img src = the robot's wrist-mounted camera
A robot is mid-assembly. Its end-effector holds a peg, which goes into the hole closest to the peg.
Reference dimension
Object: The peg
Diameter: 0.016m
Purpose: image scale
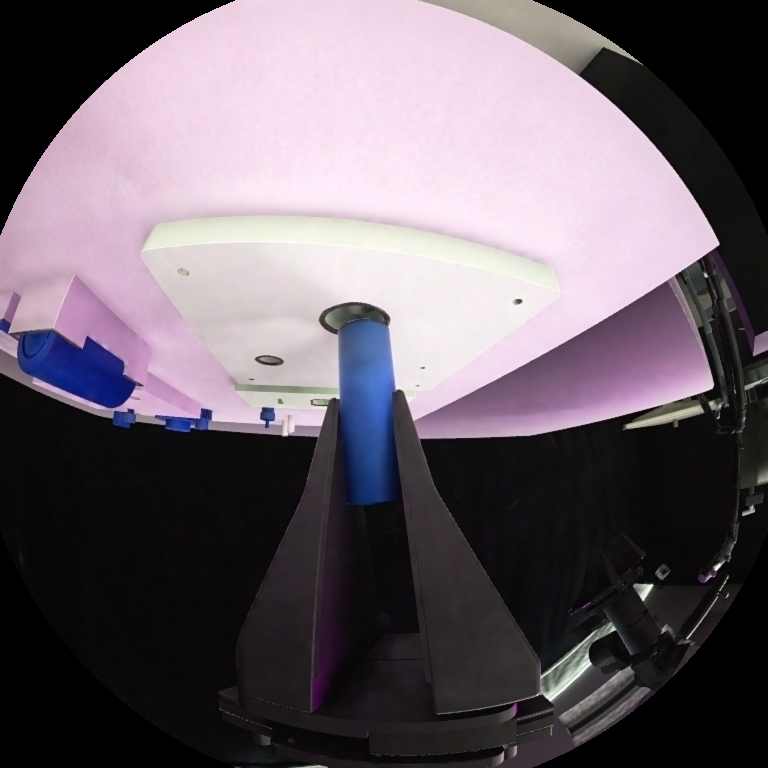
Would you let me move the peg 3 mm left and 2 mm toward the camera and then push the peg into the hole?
Not yet. Tilt the peg's tail end 3° left and 4° away from the camera, pivoting on its leading end. Then make that move, and push it straight in.
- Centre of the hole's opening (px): (354, 321)
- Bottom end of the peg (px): (363, 331)
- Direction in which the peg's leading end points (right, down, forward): [-0.09, -0.94, 0.34]
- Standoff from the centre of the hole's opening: 3 mm
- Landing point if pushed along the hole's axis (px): (363, 324)
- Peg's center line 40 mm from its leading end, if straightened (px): (364, 465)
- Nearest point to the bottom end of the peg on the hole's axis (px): (354, 329)
